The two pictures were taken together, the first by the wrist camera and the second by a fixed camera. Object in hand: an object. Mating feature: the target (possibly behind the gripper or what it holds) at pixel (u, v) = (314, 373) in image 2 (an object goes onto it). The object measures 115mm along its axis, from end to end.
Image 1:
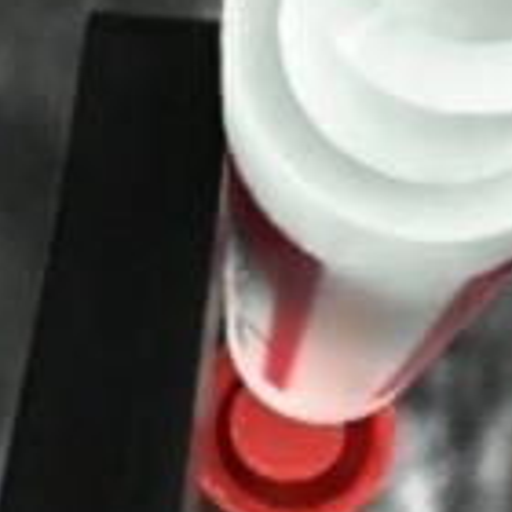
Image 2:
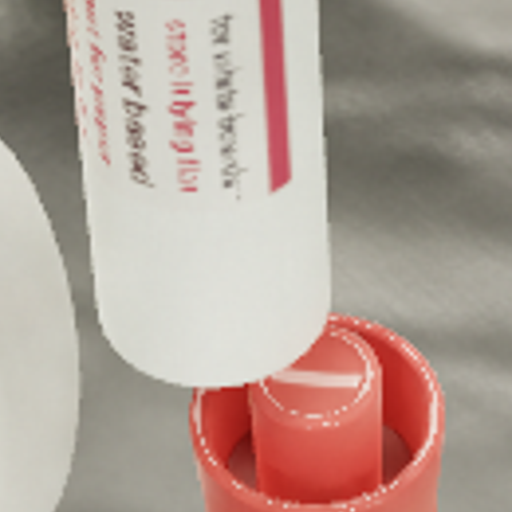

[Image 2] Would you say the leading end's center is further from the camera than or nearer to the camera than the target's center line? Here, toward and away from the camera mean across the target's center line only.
Further

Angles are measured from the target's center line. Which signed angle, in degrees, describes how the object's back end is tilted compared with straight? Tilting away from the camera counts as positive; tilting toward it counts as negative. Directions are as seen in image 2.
+5°

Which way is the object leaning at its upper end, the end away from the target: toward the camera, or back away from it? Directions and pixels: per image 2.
Back away from it
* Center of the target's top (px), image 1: (285, 423)
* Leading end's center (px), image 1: (325, 325)
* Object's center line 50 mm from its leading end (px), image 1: (365, 221)
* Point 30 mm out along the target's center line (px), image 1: (259, 403)
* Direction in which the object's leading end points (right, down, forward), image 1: [-0.02, 0.15, 0.99]
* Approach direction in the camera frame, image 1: [0.06, 0.12, 0.99]
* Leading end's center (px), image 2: (214, 306)
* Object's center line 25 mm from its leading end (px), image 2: (196, 64)
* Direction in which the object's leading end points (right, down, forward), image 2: [0.04, 0.67, 0.74]
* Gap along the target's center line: 1.3 mm
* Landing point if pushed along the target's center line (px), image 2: (215, 317)
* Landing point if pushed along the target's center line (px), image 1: (326, 326)
